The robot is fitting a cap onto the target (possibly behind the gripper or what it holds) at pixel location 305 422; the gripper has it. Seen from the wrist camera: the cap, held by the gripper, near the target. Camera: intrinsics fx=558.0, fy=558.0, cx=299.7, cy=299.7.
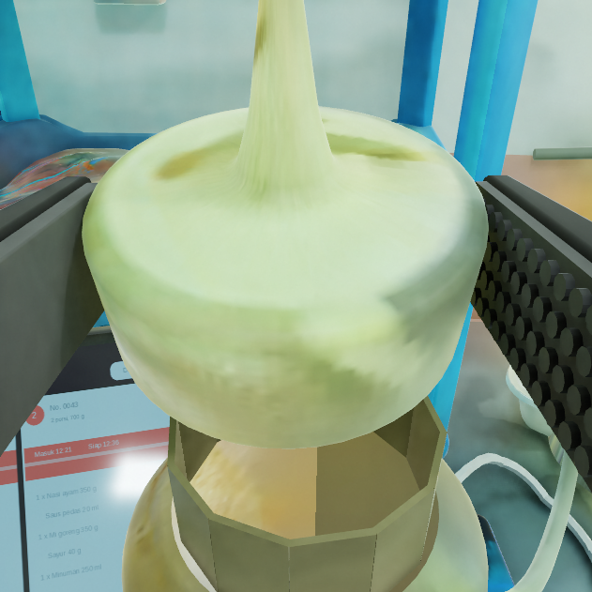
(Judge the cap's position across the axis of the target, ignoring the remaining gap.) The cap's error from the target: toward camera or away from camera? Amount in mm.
Away from camera, 5.6 mm.
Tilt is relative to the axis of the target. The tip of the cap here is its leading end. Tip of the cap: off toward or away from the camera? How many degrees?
Away, 13°
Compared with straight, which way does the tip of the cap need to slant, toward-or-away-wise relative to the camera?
Toward the camera
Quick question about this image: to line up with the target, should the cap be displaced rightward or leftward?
It should be displaced rightward.
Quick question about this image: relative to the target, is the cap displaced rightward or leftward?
It's displaced leftward.
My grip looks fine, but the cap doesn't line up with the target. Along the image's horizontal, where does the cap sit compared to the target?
To the left of it.
